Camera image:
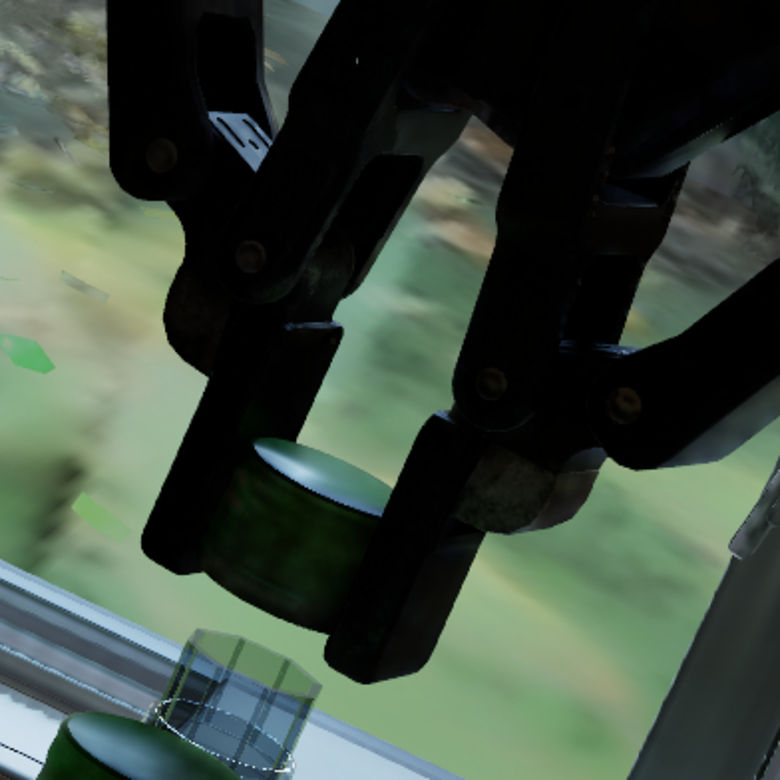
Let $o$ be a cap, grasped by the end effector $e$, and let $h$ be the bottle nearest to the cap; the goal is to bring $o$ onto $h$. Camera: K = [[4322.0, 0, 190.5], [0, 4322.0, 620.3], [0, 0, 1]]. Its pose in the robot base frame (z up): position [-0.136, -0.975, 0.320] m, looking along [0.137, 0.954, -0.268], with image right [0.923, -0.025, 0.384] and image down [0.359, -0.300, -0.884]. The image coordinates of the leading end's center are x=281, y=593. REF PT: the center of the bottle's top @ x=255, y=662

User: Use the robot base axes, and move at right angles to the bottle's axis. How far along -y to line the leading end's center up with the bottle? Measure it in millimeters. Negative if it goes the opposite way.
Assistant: -1.9

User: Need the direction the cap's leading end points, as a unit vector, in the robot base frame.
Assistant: [-0.01, 0.00, -1.00]

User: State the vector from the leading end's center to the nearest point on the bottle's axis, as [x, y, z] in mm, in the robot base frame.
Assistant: [0.8, 1.9, 0.0]

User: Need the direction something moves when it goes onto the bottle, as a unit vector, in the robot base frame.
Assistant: [0.00, 0.00, -1.00]

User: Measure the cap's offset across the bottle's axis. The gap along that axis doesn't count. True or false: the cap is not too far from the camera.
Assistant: True

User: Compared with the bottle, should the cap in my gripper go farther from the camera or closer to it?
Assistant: It should go farther from the camera.

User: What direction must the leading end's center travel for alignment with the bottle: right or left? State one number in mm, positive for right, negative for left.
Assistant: 0.5

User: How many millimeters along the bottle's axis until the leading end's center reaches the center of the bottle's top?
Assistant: 11.1 mm

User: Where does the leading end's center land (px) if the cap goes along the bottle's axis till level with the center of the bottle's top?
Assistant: x=250, y=665

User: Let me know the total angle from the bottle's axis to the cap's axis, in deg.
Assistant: 1°
